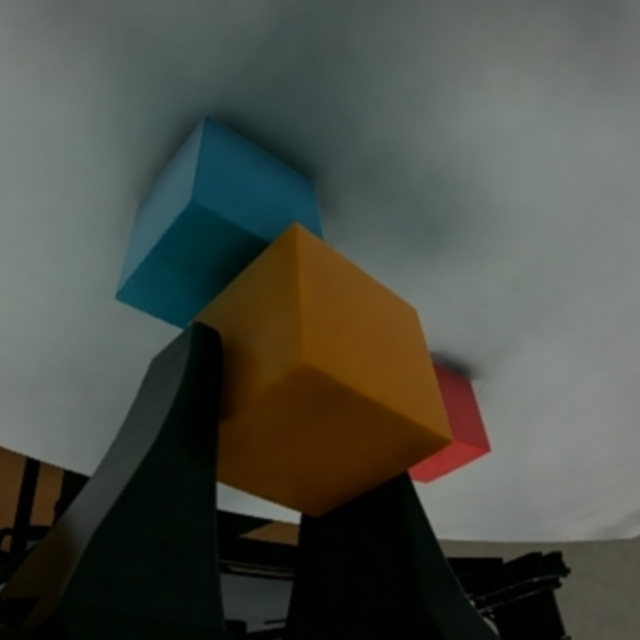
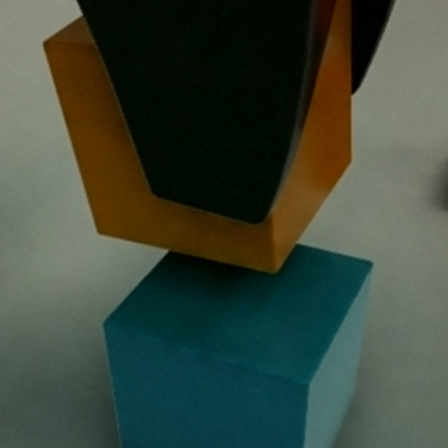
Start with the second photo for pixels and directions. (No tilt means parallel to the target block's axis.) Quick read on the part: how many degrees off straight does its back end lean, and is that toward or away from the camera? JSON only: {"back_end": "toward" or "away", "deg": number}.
{"back_end": "toward", "deg": 4}
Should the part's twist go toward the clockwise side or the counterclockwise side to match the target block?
counterclockwise
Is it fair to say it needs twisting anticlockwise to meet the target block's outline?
Yes
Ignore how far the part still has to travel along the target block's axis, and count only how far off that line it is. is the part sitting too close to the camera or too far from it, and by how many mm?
too far from the camera, 20 mm
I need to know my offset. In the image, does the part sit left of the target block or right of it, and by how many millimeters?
Left of it, 4 mm
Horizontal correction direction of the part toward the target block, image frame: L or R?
R
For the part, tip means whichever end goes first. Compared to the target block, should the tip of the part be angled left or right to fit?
Left.
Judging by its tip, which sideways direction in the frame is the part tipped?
Right
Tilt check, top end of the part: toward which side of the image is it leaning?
Left
